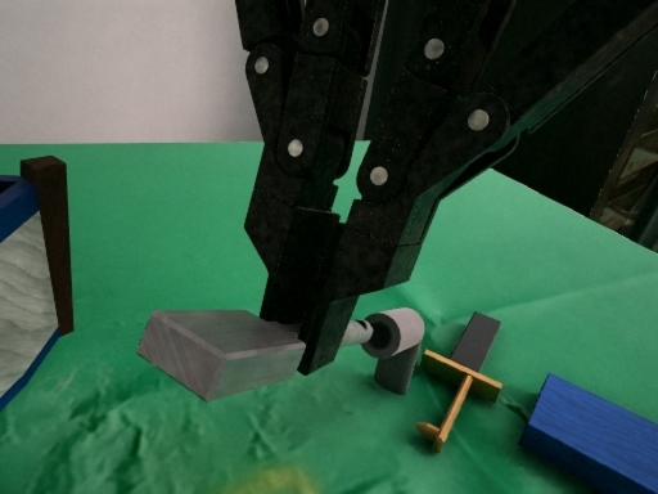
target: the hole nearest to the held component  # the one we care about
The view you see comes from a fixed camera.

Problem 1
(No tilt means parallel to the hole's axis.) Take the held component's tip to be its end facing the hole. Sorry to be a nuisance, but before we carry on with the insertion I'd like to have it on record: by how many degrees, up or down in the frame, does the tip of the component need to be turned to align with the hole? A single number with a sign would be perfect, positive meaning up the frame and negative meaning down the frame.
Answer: +2.7°

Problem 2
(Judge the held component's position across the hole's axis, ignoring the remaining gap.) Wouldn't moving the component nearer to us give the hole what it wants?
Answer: No

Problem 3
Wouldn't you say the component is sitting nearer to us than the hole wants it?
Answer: Yes

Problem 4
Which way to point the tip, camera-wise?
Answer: Toward the camera.

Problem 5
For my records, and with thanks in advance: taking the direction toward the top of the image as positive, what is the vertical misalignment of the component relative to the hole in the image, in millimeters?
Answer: +3 mm

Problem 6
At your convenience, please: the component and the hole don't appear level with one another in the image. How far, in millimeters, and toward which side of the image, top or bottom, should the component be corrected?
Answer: Toward the bottom, 3 mm

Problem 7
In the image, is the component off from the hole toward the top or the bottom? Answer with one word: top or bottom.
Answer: top
